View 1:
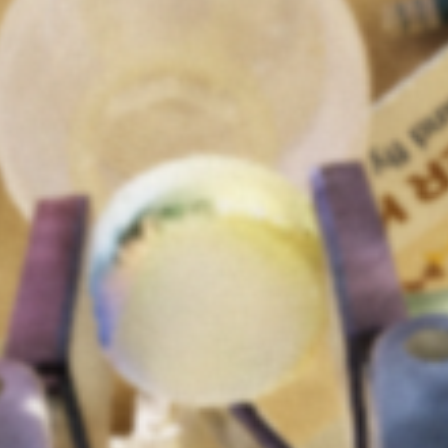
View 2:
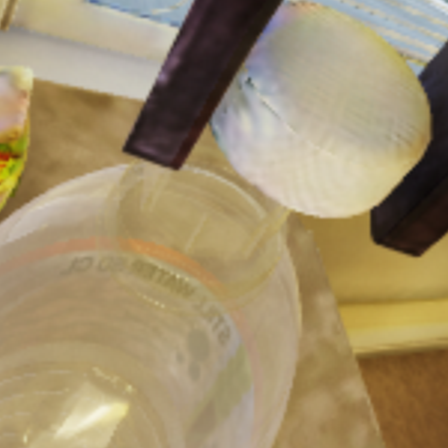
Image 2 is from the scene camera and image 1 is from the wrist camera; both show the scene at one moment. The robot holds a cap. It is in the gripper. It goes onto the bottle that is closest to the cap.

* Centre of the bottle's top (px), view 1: [169, 173]
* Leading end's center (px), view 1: [208, 263]
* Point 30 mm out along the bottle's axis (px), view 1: [160, 244]
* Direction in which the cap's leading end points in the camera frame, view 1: [0.00, -0.45, 0.89]
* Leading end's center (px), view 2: [308, 121]
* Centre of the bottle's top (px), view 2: [232, 167]
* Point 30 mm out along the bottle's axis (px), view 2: [323, 13]
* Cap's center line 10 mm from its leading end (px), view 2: [344, 73]
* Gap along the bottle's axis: 17.1 mm
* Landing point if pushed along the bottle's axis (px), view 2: [253, 208]
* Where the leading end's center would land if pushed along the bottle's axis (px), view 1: [209, 221]

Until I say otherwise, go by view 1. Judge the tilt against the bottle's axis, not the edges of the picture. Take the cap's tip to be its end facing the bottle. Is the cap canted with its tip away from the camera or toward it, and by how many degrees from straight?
Tip toward the camera, 12°

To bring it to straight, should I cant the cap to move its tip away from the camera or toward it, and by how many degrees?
Tip away from the camera, 12°

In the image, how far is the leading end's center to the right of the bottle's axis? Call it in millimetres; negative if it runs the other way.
5.7

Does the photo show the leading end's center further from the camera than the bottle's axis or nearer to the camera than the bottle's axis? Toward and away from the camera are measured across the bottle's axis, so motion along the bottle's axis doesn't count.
Further
